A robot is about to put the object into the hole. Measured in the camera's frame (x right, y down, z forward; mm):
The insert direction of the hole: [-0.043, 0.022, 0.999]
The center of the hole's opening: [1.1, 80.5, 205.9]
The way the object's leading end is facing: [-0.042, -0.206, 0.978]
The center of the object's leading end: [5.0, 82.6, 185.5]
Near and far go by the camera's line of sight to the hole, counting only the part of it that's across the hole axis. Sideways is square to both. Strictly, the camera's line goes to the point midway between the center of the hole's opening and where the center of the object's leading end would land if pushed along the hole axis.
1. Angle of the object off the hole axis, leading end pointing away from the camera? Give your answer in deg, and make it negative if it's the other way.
-13.0
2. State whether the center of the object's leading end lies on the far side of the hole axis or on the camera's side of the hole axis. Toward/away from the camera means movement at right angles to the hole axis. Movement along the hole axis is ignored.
Far side
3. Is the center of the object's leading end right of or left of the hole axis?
Right
